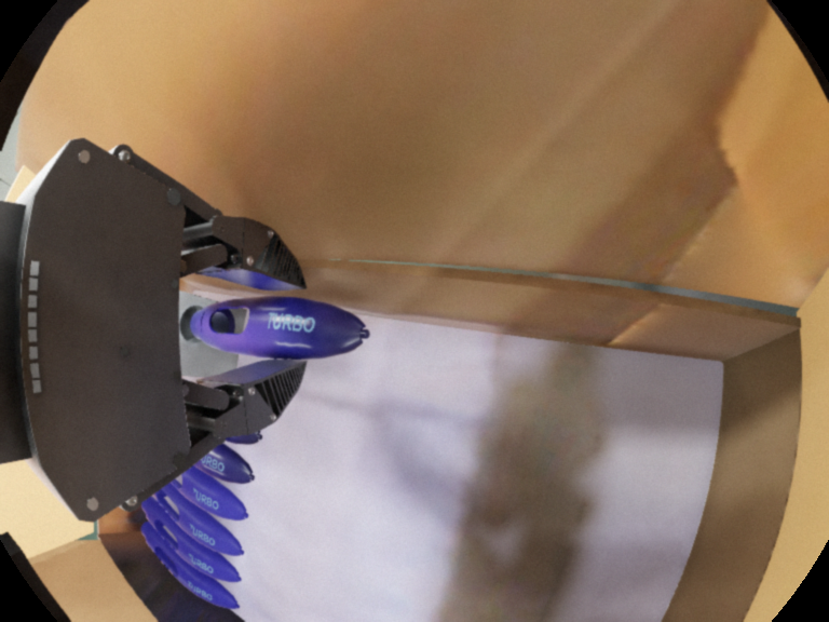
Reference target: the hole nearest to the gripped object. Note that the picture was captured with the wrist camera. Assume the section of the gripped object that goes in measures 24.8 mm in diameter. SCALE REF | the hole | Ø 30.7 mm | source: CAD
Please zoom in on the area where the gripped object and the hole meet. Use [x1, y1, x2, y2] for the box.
[160, 270, 300, 410]
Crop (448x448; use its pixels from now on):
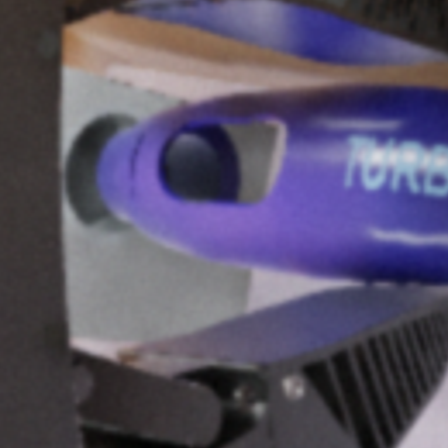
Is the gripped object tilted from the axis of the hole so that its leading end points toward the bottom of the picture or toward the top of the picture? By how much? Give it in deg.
down, 5°
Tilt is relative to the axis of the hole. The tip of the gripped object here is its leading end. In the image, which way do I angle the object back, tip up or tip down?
Tip up
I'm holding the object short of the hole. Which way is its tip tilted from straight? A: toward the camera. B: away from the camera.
B
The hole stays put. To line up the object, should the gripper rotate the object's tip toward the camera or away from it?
Rotate the tip 6° toward the camera.
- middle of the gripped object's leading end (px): (135, 174)
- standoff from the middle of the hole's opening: 2 mm
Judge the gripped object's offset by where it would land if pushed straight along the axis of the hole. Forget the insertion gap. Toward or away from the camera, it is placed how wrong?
Too far away from the camera
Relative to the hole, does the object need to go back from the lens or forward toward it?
Forward toward the lens, 5 mm.
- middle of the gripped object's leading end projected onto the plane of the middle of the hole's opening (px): (131, 173)
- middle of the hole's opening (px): (113, 173)
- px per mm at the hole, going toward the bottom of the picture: 3.9
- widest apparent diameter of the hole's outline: 121 px
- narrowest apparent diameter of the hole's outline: 96 px
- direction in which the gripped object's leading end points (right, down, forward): [-0.90, 0.01, 0.43]
